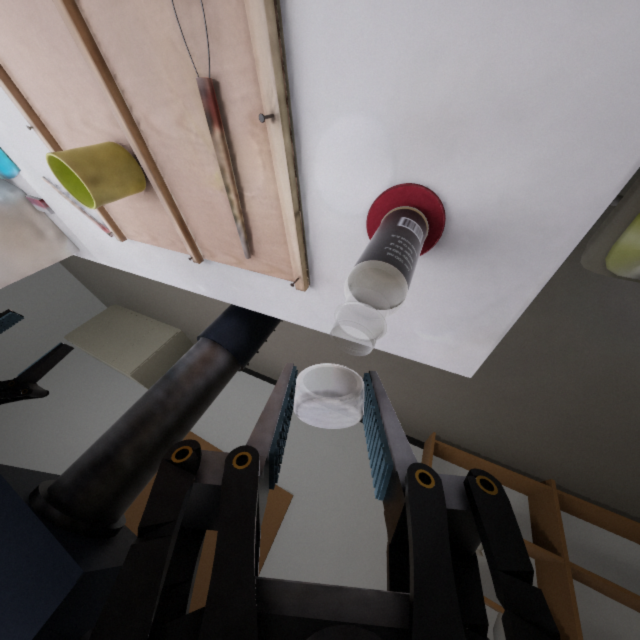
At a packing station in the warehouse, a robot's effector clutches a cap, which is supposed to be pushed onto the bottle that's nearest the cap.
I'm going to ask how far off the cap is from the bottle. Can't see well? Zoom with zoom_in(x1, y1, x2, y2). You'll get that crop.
zoom_in(270, 280, 430, 440)
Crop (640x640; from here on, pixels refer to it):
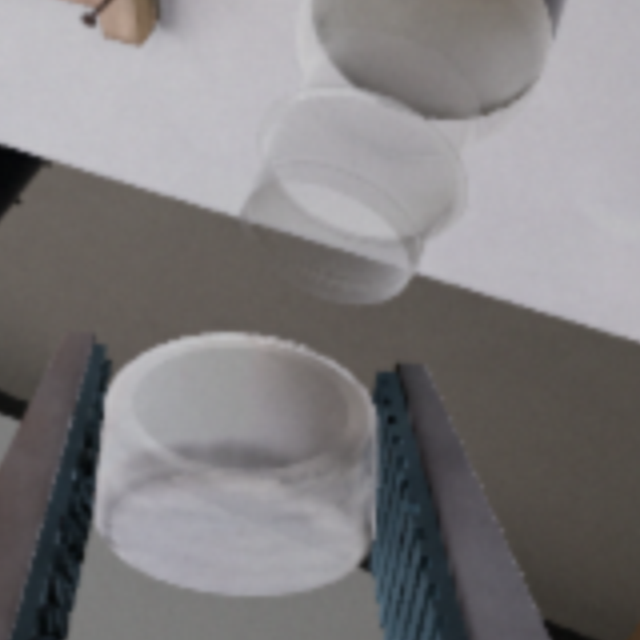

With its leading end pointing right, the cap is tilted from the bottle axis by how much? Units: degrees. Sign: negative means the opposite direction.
-19

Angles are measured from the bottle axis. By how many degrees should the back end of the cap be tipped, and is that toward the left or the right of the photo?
19°, toward the left.

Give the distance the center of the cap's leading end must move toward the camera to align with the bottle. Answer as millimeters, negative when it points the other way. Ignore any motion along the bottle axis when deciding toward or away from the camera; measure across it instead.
1.7

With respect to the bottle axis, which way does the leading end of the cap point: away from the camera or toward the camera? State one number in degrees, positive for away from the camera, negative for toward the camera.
11

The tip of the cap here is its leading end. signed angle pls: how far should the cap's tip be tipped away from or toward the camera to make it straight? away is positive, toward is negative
-11°

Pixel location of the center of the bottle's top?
(328, 234)

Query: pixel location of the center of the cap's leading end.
(239, 413)

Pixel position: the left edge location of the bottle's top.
(244, 194)

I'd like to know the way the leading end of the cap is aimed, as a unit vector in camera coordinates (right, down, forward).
[0.09, -0.66, 0.75]

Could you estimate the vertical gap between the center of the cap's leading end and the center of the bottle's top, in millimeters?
37.8 mm

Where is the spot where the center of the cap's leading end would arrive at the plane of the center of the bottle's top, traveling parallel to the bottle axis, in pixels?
(323, 237)

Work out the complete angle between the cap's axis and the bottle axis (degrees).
22°
